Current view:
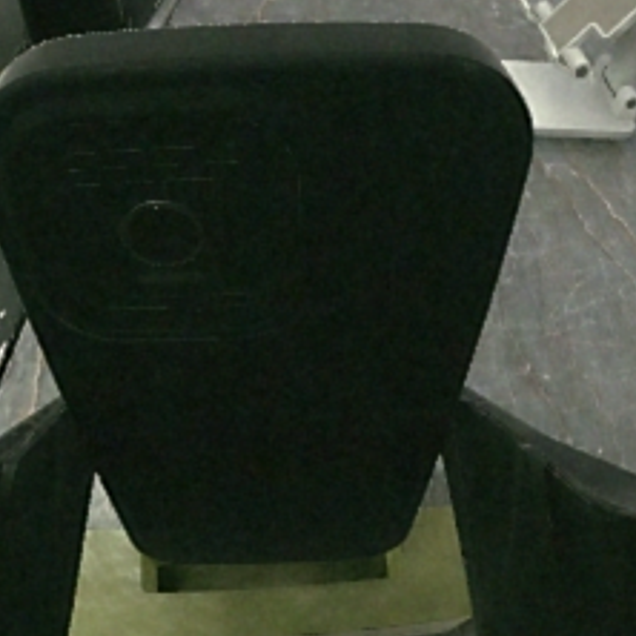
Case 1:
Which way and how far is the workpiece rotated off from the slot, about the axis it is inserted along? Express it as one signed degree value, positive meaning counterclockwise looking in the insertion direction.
-2.2°

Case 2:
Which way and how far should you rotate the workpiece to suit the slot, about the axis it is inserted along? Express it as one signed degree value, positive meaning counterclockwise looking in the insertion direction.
+2.2°

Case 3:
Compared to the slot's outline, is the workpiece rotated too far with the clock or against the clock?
with

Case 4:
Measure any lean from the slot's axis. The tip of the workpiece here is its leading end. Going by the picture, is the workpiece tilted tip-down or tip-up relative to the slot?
tip-down

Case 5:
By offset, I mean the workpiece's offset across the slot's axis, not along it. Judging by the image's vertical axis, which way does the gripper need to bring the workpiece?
Down

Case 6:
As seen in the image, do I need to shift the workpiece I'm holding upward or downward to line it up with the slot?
downward
